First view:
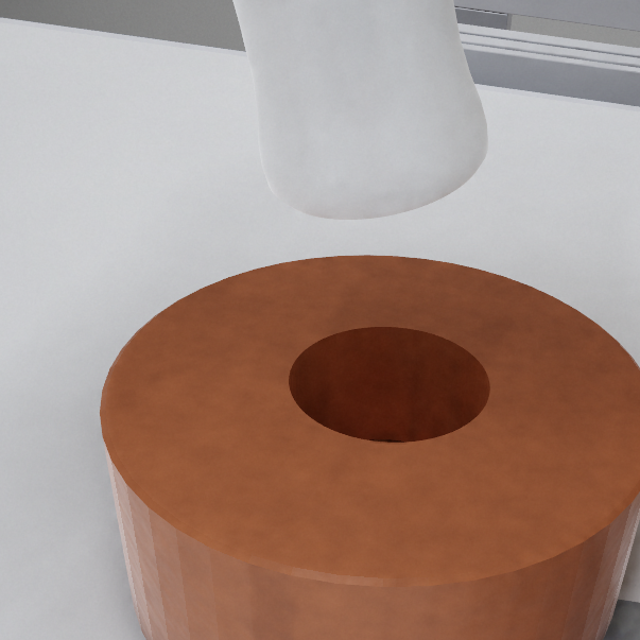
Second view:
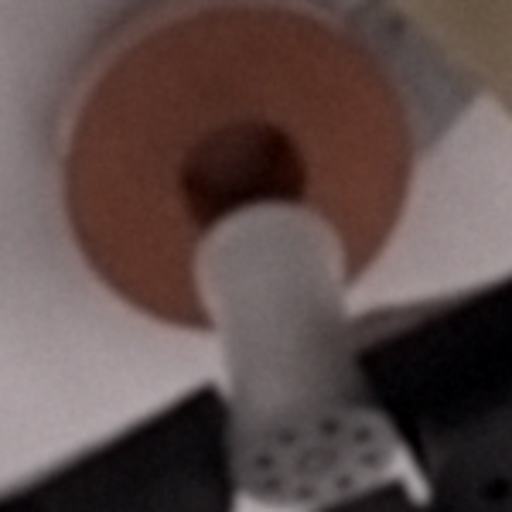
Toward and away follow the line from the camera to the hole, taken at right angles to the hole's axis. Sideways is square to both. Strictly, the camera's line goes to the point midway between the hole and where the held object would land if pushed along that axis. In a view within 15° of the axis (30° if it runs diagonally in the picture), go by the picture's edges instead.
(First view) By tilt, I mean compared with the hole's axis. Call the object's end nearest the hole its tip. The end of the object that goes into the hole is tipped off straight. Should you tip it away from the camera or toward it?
toward
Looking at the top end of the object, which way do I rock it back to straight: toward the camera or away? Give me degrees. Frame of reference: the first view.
Away from the camera, 5°
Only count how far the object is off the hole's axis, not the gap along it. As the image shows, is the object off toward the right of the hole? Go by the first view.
No
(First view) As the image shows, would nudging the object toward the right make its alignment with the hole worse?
No
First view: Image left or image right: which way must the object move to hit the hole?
Image right
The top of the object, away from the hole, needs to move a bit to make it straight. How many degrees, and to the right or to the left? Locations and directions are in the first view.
13° to the right
